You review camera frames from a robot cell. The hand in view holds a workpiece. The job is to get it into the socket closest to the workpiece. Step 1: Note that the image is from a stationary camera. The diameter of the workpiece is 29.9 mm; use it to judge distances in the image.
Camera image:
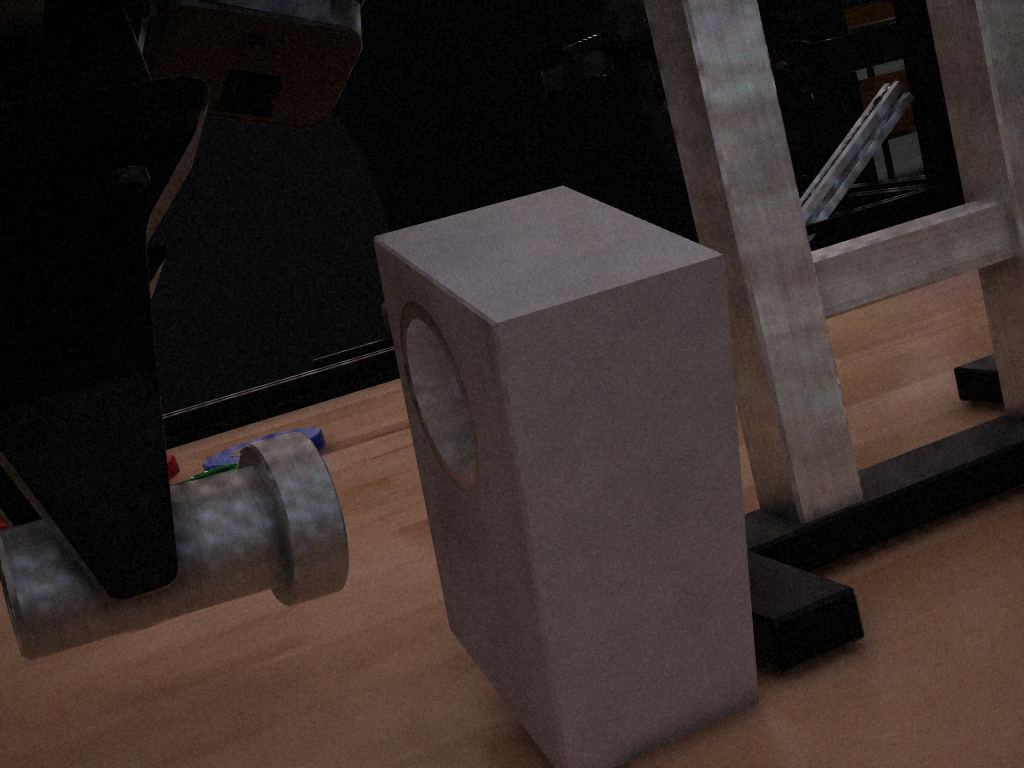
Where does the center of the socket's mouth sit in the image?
[437, 397]
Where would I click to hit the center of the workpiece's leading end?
[318, 511]
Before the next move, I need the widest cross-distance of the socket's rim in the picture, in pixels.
162 px
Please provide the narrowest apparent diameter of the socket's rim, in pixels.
43 px
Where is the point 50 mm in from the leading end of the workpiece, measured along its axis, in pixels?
[32, 590]
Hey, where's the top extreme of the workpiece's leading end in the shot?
[297, 431]
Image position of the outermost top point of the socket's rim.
[412, 320]
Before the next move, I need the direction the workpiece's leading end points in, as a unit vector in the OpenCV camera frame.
[0.88, -0.22, 0.43]
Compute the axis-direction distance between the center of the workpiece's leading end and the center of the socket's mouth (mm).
30.3 mm
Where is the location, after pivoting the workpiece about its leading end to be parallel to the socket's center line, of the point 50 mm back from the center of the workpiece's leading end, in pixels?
[37, 606]
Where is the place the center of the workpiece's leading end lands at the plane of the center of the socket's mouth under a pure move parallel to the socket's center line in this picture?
[470, 459]
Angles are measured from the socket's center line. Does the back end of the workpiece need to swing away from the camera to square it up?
Yes
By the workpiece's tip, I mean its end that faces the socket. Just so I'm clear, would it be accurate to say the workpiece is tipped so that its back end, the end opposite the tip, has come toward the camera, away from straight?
Yes
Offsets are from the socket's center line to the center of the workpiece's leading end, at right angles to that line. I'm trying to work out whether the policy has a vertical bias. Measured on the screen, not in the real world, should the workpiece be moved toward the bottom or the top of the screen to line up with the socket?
Top
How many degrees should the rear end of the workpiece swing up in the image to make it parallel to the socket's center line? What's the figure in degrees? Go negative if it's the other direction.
-3
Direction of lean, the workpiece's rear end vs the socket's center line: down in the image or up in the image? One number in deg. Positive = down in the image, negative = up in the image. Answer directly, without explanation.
-3
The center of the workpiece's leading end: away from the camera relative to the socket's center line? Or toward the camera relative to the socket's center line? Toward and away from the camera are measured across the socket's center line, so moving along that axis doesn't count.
toward
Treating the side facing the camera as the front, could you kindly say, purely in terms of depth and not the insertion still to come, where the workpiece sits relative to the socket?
In front of it
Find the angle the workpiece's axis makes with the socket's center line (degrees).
8°
